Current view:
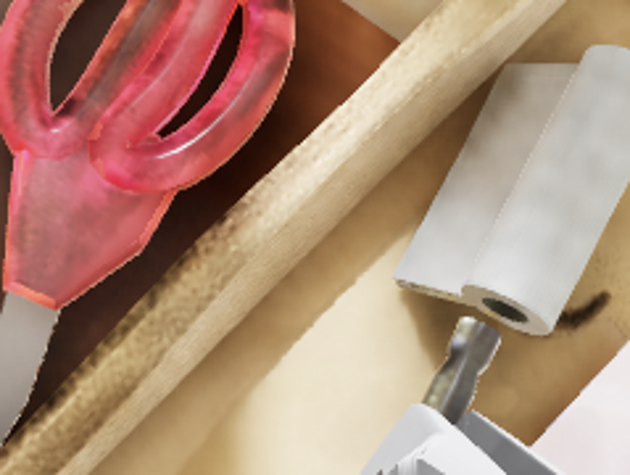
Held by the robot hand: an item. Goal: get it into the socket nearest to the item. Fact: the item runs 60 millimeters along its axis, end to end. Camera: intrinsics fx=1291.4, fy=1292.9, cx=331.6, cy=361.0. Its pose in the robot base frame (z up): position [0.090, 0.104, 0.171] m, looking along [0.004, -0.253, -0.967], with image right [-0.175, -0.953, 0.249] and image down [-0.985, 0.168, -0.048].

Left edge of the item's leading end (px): (462, 314)
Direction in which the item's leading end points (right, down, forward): [0.46, -0.87, 0.18]
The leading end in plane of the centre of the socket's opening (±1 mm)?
No
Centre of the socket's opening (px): (505, 310)
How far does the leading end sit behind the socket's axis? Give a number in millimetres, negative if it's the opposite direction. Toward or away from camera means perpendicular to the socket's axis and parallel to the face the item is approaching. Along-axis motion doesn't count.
-2.0
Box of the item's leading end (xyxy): [463, 313, 503, 335]
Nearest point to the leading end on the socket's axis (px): (493, 333)
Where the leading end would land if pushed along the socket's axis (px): (495, 301)
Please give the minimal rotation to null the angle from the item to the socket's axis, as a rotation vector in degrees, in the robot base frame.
[-1, -1, -1]
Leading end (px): (483, 324)
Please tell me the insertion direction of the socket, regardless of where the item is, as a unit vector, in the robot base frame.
[0.77, -0.64, 0.00]
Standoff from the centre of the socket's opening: 3.9 mm
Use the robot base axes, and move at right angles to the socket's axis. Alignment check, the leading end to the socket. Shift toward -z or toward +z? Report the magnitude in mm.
-z, 1.3 mm
